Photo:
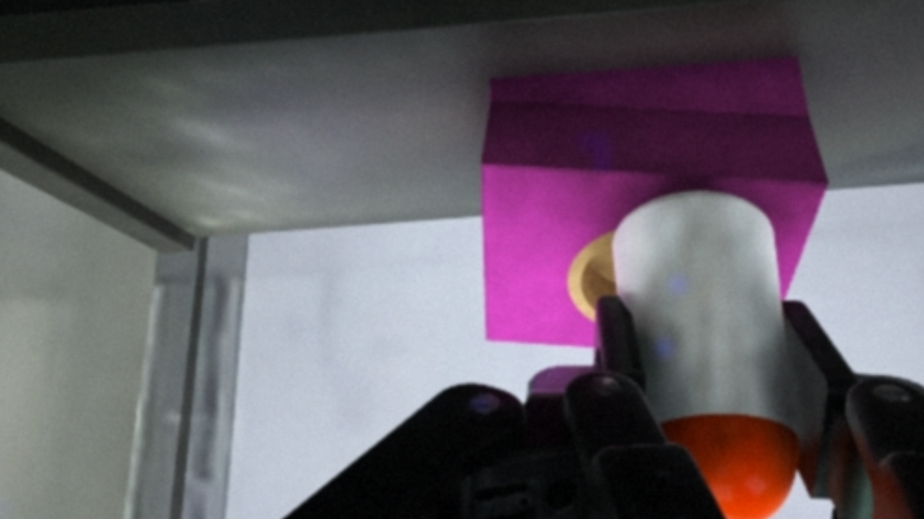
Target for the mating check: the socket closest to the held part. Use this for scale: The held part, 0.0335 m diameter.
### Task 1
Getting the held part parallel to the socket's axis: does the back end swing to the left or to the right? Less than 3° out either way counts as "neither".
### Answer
neither

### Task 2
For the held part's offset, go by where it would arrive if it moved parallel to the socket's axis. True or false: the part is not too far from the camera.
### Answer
True

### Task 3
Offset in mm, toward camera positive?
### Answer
24.5 mm

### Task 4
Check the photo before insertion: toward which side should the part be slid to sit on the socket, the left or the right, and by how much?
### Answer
The left, 8.6 mm

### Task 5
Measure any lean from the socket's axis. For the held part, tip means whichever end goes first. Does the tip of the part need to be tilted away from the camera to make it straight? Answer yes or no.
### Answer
yes
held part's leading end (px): (690, 232)
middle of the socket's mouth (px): (656, 284)
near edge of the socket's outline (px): (650, 232)
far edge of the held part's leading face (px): (692, 271)
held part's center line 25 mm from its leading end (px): (702, 337)
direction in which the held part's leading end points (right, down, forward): [0.04, -0.80, 0.60]
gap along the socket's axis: 0.0066 m
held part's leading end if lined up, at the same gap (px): (657, 305)
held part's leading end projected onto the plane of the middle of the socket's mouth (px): (688, 210)
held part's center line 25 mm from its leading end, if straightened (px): (700, 326)
